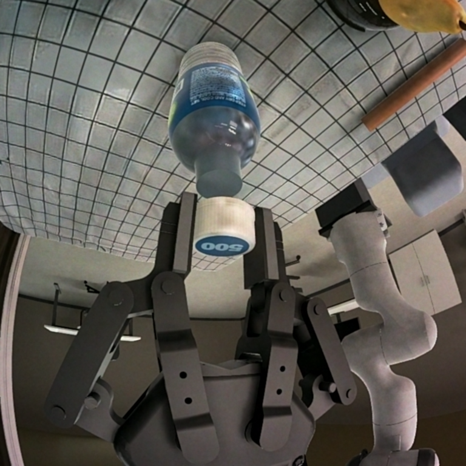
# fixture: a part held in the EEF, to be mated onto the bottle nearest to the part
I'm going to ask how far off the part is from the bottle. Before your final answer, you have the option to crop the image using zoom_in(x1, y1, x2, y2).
zoom_in(140, 140, 270, 270)
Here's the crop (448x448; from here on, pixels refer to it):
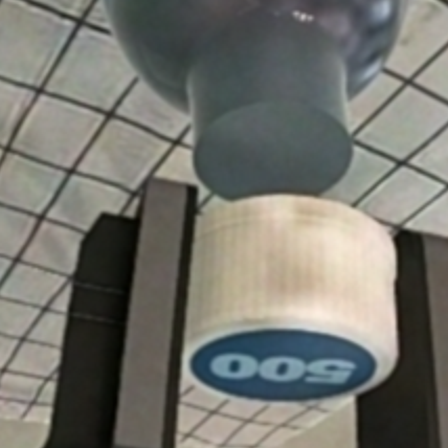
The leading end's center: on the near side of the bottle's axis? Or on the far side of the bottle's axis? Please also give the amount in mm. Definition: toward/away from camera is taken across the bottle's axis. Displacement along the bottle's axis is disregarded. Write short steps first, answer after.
Leading end at [284, 257], bottle at [273, 158]
Gap along the axis ≈ 18.6 mm
Pushed straight on, it lands at [275, 159]
Its miss has a component of 1.0 px to the far side
Scale that way ≈ 4.22 px/mm
Offset = 1.0 / 4.22 = 0.2 mm
Final answer: 0.2 mm to the far side
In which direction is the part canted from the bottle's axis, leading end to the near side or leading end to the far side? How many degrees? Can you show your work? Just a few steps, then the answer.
If it were straight, the part would be seen about 56° from end-on
It's seen about 59° from end-on
Its rear end leans 59 - 56 = 3° to the far side, so its leading end points to the near side
Final answer: 3° to the near side
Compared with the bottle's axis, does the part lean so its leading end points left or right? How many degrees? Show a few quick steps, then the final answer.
Leading end at [284, 257]
10 mm back along its center line: [283, 321]
If it were straight, that would be at [290, 318]
The difference has a component of 6.8 px left
At about 7.38 px/mm, that's 6.8 / 7.38 = 0.9 mm
Its rear end leans asin(0.9 / 10) = 5° that way, so its leading end points right
Final answer: 5° right
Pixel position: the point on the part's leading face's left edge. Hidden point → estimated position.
[175, 259]
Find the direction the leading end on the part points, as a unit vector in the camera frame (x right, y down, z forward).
[-0.01, -0.90, 0.44]
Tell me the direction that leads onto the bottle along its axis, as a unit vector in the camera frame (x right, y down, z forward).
[-0.10, -0.87, 0.49]
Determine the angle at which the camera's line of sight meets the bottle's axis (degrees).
49
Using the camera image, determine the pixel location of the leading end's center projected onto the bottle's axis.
[282, 257]
